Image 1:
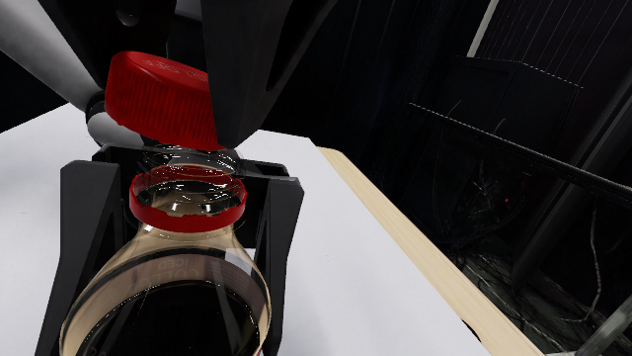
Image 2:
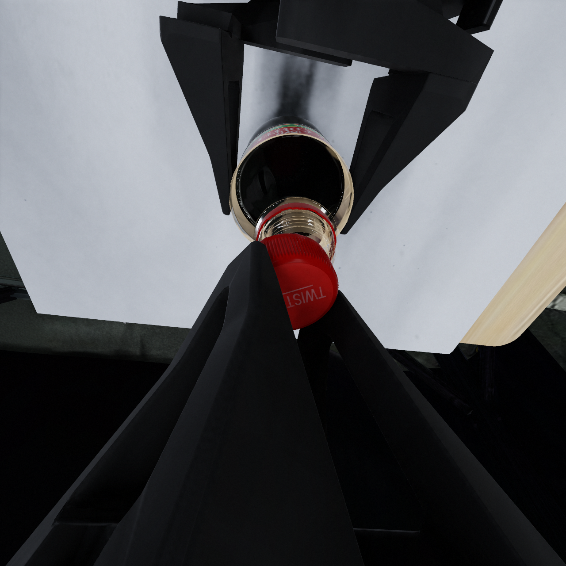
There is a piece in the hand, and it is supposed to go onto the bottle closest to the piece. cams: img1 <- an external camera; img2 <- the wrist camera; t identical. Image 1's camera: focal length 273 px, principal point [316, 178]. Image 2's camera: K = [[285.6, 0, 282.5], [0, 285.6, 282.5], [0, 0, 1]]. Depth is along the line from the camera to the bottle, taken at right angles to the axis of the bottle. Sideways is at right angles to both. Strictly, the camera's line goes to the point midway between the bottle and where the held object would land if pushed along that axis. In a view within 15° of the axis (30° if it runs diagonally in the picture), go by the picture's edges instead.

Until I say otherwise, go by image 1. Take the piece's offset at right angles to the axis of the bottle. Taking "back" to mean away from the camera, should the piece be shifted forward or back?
back

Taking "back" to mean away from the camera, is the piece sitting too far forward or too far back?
too far forward

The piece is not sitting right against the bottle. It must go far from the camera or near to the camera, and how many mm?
Far from the camera, by 0.7 mm.

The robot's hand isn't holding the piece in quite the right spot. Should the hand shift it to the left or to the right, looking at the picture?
It should shift it to the right.

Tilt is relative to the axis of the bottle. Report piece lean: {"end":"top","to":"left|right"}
{"end":"top","to":"right"}

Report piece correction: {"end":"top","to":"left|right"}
{"end":"top","to":"left"}

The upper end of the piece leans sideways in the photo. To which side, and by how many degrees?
Right, 8.6°
